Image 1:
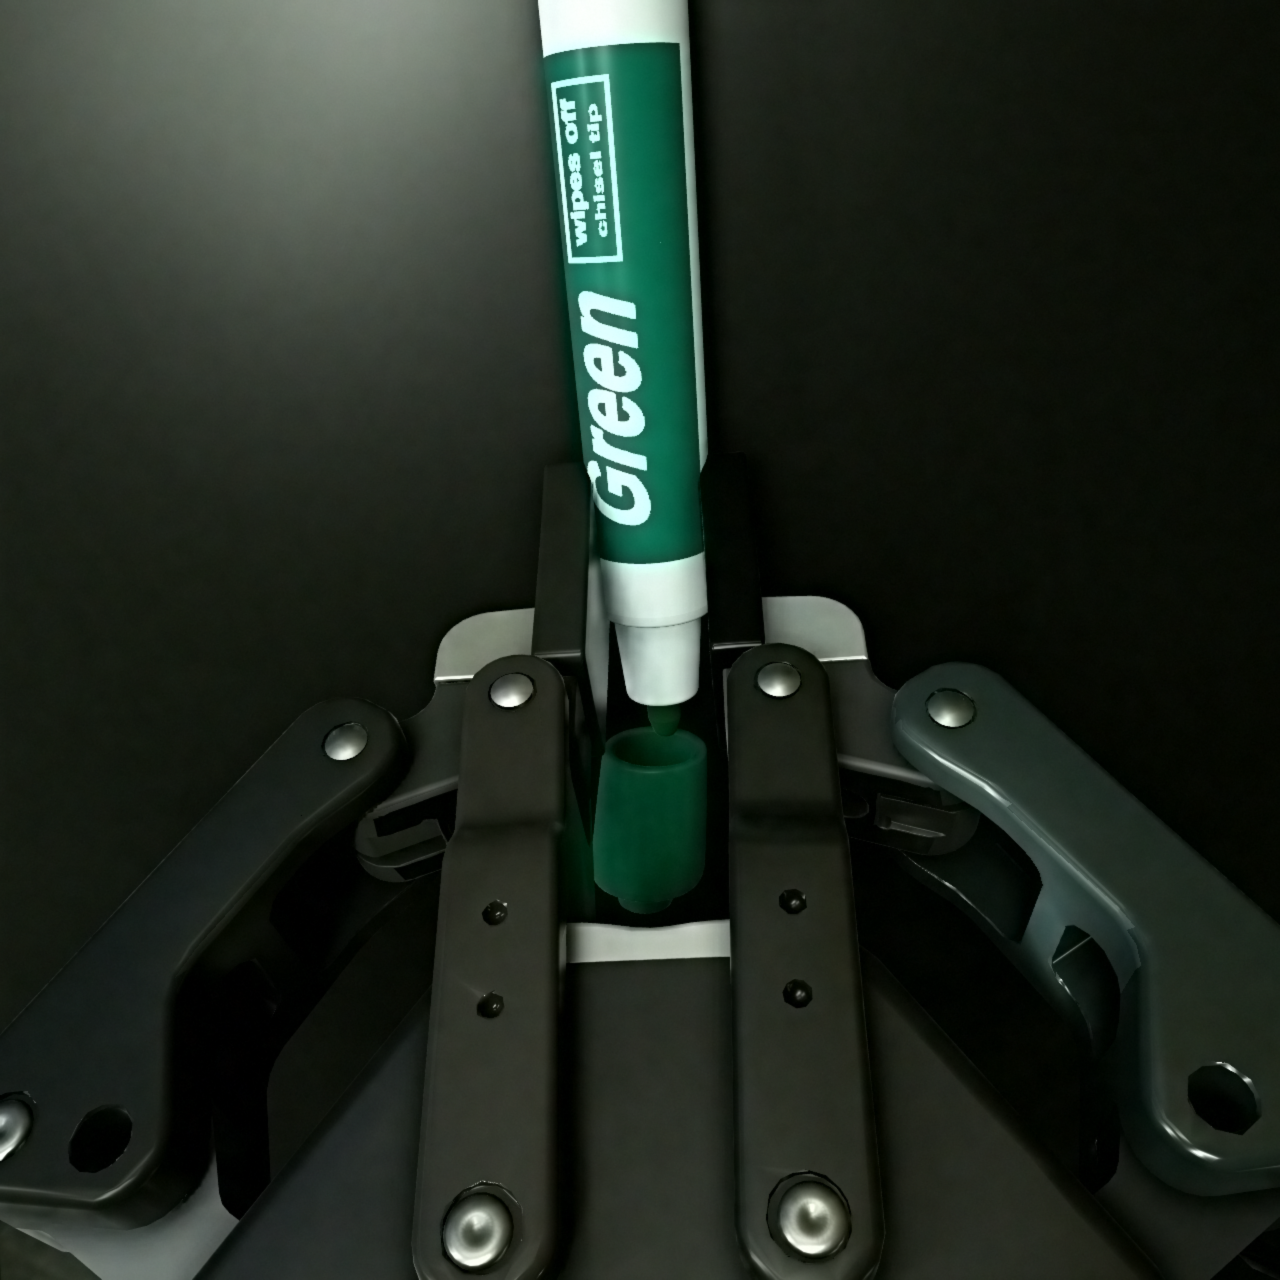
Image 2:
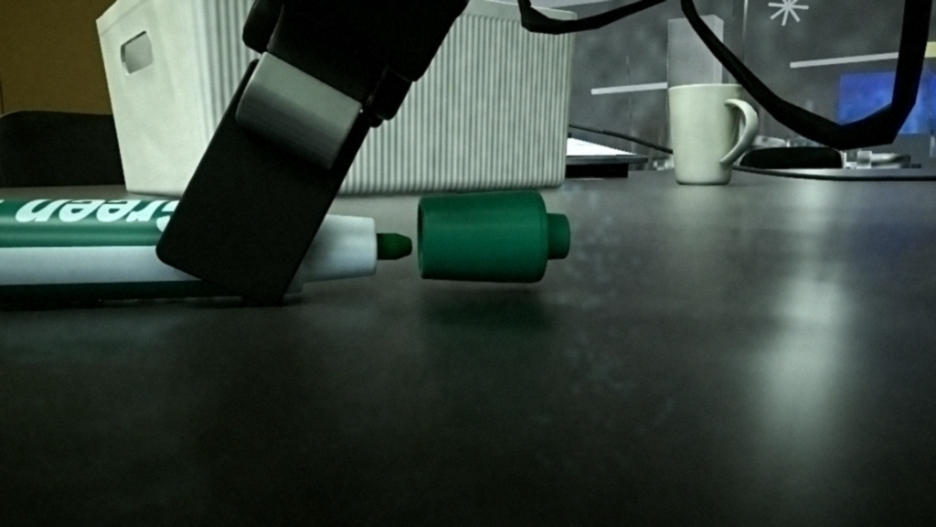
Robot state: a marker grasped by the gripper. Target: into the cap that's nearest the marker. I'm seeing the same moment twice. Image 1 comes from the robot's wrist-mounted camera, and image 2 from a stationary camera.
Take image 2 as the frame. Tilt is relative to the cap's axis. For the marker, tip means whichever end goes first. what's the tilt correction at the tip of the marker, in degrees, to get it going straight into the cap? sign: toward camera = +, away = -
+4°

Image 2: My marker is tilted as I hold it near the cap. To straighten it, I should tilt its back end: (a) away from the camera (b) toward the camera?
a

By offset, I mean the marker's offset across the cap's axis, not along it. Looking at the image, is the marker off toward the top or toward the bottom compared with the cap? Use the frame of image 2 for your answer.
It's off toward the bottom of the image.

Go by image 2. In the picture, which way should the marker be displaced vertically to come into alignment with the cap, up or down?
Up

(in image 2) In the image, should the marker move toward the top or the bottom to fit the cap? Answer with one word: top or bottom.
top

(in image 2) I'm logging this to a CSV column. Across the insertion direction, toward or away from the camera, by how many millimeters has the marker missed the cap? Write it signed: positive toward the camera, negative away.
-2

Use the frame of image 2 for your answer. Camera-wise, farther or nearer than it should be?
Farther

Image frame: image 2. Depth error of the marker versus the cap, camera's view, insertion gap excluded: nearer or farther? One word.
farther
